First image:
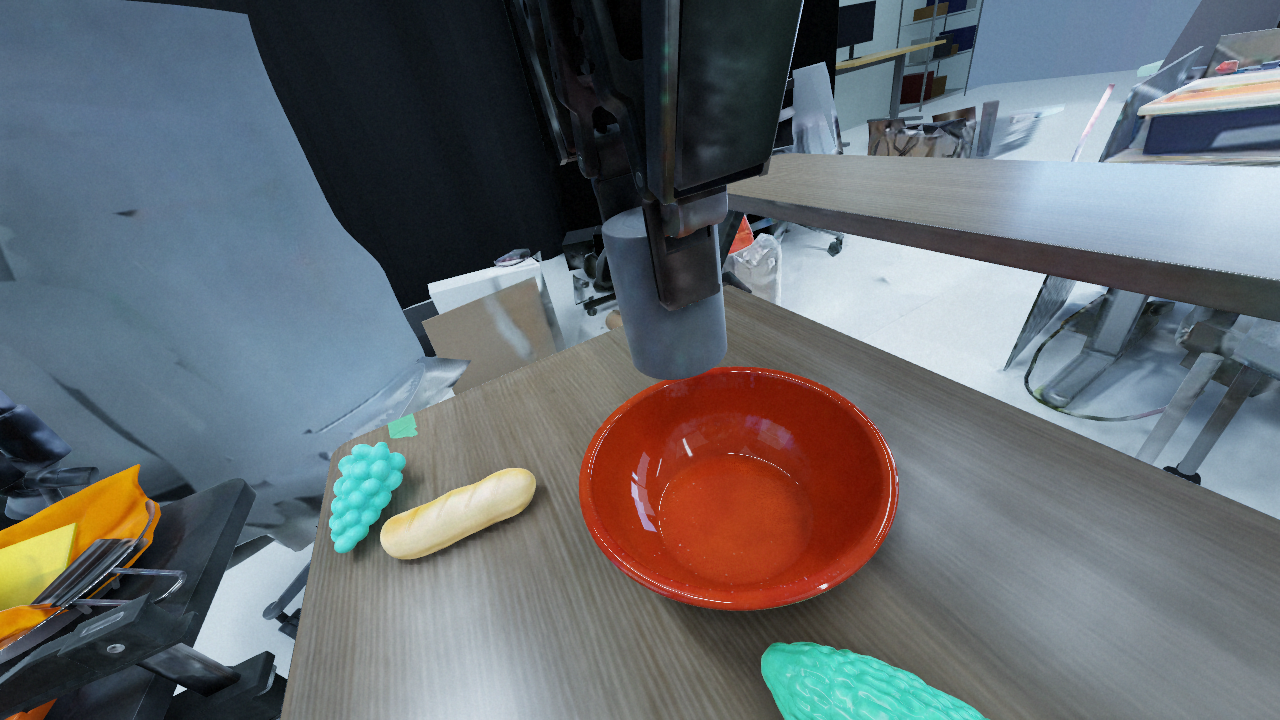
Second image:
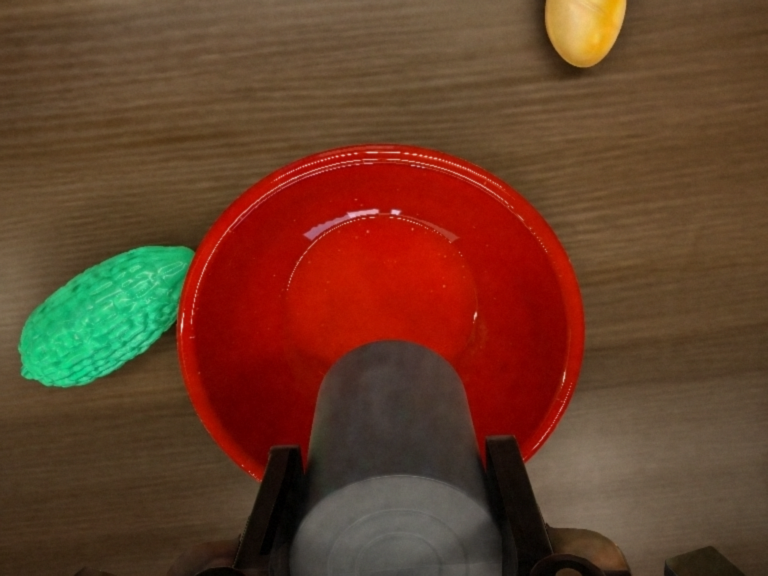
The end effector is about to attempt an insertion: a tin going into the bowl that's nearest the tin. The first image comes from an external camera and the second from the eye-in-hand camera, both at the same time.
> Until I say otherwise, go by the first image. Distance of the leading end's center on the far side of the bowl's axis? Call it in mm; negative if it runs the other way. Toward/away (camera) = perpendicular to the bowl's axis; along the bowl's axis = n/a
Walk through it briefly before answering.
The first image: leading end at (679, 351), bowl at (724, 451)
The second image: leading end at (392, 407), bowl at (381, 353)
Let g be the gap along the axis, d the offset away from the first image's camera, and s the offset to the right in the first image
s ≈ -14.8 mm
In the first image it looks 44.7 mm out along the axis: 0.7 g + 0.72 d + 0.03 s = 44.7
In the second image it looks 3.1 mm across the axis (right is positive): 0.92 d - 0.39 s = 3.1
Solving: g = 67.5 mm, d = -2.9 mm
So: -2.9
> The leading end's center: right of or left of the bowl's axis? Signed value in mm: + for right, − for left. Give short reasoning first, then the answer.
Leading end at (679, 351), bowl at (724, 451)
Gap along the axis ≈ 67.7 mm
Pushed straight in, it lands at (697, 458)
Its miss has a component of 28.0 px left
Scale that way ≈ 1.9 px/mm
Offset = 28.0 / 1.9 = 14.7 mm
So: -14.7
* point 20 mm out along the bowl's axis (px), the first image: (721, 423)
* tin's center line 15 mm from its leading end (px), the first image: (674, 322)
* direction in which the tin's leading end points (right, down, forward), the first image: [0.18, 0.83, 0.53]
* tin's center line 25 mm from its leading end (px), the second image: (394, 460)
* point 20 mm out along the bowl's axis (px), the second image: (381, 376)
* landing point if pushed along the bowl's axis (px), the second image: (388, 318)
